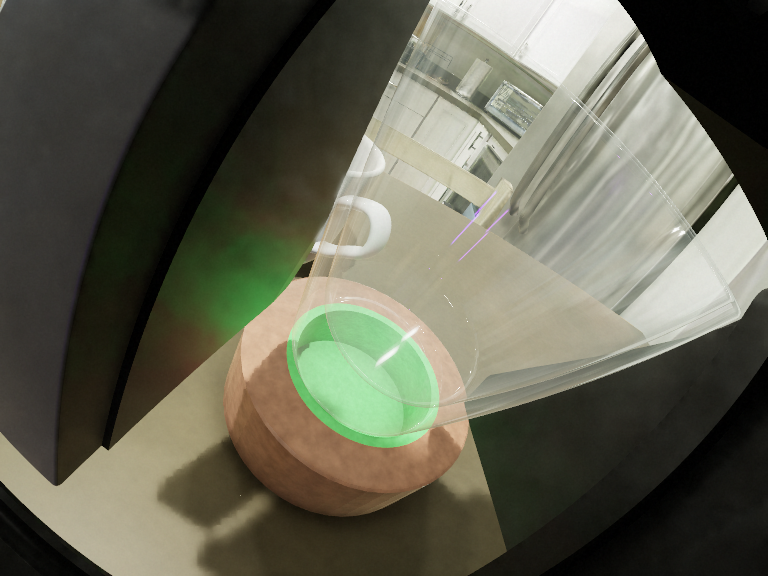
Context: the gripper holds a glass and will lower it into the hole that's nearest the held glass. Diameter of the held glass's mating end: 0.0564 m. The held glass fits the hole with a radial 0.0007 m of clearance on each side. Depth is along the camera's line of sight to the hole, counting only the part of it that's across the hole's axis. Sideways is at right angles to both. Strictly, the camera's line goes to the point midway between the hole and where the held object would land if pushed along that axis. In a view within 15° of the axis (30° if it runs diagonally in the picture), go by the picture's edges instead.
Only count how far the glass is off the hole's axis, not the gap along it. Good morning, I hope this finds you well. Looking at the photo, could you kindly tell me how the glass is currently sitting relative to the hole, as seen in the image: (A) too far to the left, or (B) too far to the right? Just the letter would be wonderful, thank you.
A
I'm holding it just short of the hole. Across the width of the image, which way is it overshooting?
To the left.
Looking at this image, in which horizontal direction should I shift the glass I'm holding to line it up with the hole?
To the right.
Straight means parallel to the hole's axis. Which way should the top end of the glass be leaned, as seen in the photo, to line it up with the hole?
Left
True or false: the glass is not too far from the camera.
True
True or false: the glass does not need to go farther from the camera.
False
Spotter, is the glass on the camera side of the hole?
Yes
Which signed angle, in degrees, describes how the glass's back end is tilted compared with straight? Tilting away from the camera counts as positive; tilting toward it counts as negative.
-6°
